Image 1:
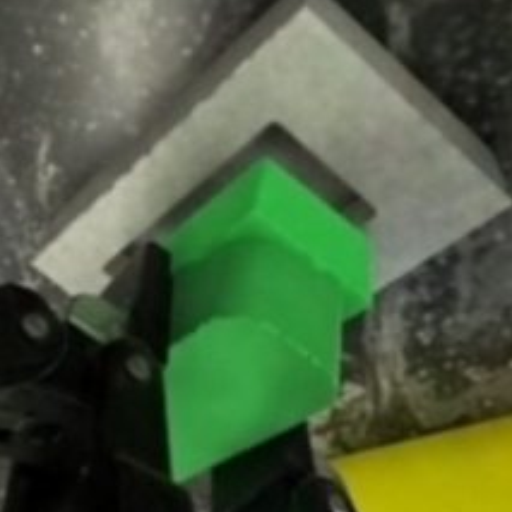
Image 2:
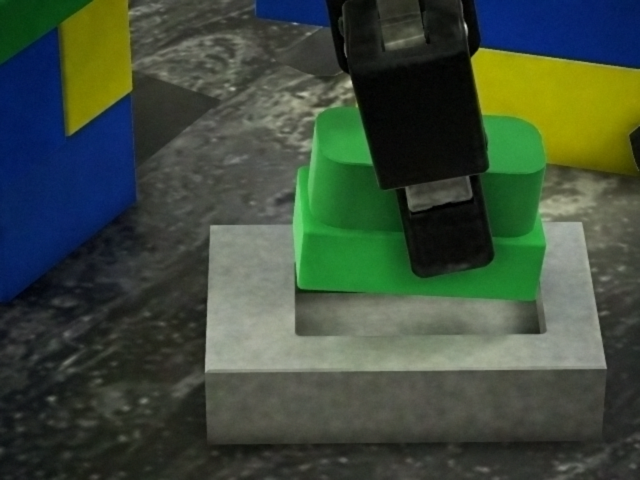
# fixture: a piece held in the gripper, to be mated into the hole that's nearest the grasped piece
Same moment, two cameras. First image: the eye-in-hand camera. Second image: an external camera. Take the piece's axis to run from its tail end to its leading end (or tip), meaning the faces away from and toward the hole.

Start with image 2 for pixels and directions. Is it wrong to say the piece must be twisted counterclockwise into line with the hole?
Yes

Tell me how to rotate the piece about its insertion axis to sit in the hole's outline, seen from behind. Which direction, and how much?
Clockwise, 2 degrees

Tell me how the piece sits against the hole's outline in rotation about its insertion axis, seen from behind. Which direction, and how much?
Counterclockwise, 2 degrees

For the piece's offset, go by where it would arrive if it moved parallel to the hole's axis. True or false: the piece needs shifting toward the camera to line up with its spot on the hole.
False

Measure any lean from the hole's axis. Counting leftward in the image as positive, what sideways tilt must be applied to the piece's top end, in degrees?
6°

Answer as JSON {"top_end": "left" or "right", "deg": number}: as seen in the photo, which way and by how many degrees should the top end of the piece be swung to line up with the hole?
{"top_end": "left", "deg": 6}

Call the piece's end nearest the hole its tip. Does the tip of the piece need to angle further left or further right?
Further right

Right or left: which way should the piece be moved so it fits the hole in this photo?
right

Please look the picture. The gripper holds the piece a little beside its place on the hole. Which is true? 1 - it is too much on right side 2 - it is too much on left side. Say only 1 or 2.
2
